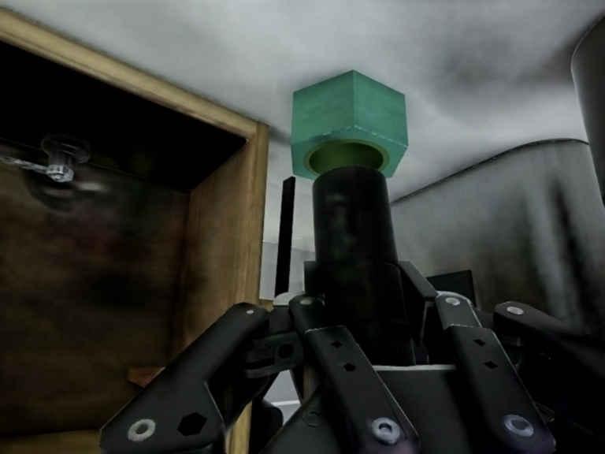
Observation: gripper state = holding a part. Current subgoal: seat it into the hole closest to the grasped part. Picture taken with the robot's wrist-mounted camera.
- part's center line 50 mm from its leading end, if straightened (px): (349, 284)
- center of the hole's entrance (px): (345, 162)
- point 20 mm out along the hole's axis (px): (346, 195)
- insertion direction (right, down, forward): [0.03, -0.95, 0.31]
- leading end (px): (348, 185)
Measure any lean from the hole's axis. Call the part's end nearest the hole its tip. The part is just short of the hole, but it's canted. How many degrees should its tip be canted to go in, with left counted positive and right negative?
-4°
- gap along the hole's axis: 19 mm
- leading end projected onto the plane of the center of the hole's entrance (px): (348, 152)
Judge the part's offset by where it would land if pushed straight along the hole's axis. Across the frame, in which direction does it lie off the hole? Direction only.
right
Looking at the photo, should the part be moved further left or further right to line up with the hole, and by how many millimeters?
Further left, 1 mm
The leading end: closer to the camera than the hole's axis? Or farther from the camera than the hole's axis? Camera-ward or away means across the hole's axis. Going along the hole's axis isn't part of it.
closer
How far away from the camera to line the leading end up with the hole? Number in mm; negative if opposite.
10
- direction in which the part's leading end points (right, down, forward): [-0.03, -0.91, 0.41]
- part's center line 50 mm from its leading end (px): (357, 281)
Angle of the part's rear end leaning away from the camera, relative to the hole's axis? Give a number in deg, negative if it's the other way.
-6
